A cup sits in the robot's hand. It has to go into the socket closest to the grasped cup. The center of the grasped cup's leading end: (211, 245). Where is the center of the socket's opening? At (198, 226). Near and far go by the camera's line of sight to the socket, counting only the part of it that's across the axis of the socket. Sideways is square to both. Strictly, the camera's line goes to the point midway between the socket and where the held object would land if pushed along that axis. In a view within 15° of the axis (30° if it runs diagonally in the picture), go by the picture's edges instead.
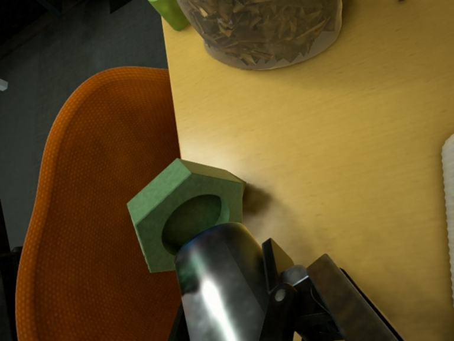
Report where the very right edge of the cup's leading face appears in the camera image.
(244, 226)

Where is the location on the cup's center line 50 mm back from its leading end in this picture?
(247, 323)

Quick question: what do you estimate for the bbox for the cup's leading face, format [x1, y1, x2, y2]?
[173, 220, 244, 268]

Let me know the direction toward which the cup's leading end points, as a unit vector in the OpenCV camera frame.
[-0.44, -0.65, 0.62]

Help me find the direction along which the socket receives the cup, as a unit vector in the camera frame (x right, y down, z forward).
[-0.53, -0.41, 0.74]

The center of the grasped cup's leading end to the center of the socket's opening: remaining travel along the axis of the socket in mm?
21.3 mm

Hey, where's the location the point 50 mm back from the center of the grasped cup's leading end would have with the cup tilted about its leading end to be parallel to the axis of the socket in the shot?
(257, 309)

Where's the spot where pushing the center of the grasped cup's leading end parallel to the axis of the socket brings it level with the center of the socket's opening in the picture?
(197, 227)

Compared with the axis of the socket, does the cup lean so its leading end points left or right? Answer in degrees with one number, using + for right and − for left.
10

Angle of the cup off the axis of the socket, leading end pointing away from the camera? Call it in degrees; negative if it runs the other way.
-13

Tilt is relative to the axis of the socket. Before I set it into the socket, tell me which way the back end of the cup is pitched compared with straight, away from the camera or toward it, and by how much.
Away from the camera by 13°
